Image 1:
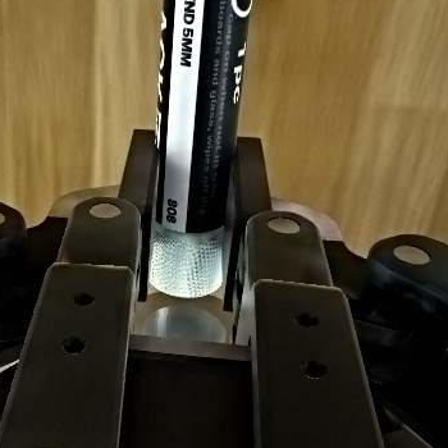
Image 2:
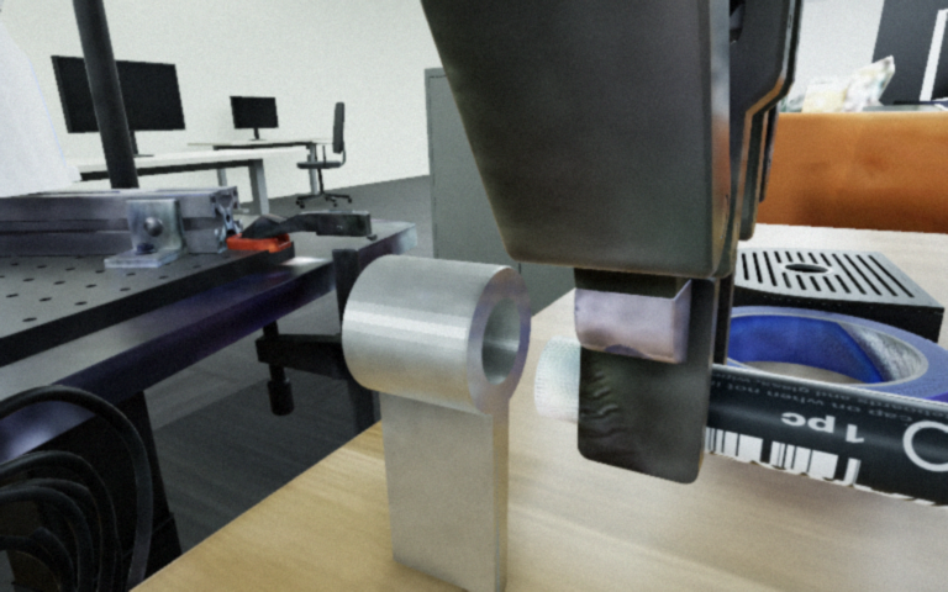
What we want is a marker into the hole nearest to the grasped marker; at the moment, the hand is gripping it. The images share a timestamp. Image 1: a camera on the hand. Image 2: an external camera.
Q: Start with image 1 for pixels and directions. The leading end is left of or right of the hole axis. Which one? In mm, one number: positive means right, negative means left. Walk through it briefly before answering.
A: Leading end at [184, 276], hole at [183, 330]
Gap along the axis ≈ 11.3 mm
Pushed straight in, it lands at [182, 313]
Its miss has a component of 2.7 px left
Scale that way ≈ 4.14 px/mm
Offset = 2.7 / 4.14 = 0.7 mm
=> -0.7
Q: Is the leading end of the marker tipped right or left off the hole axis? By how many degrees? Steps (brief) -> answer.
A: Leading end at [184, 276]
50 mm back along its center line: [201, 72]
If it were straight, that would be at [196, 72]
The difference has a component of 4.7 px right
At about 4.95 px/mm, that's 4.7 / 4.95 = 0.9 mm
Its back end leans asin(0.9 / 50) = 1° that way, so its leading end points left
=> Left, 1°
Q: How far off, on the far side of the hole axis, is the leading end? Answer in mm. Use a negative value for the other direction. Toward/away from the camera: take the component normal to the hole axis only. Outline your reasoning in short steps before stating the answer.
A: Image 1: leading end at [184, 276], hole at [183, 330]
Image 2: leading end at [550, 375], hole at [502, 341]
Let g be the gap along the axis, d the offset away from image 1's camera, and s the offset to the right in image 1
s ≈ -0.7 mm
In image 1 it looks 12.9 mm out along the axis: 0.78 g + 0.63 d = 12.9
In image 2 it looks 5.8 mm across the axis (down is positive): 0.92 d + 0.39 s = 5.8
Solving: g = 11.2 mm, d = 6.6 mm
=> 6.6
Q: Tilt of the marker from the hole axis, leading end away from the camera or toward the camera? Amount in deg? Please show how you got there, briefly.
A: Leading end at [184, 276]
50 mm back along its center line: [201, 72]
If it were straight, that would be at [196, 72]
The difference has a component of 0.5 px away from the camera
At about 1.45 px/mm, that's 0.5 / 1.45 = 0.3 mm
Its back end leans asin(0.3 / 50) = 0° that way
=> 0°
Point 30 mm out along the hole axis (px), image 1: [190, 222]
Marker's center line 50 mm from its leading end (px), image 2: [809, 428]
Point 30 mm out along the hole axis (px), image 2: [636, 363]
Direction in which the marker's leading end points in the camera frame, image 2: [-0.87, -0.12, 0.48]
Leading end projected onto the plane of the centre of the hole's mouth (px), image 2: [503, 366]
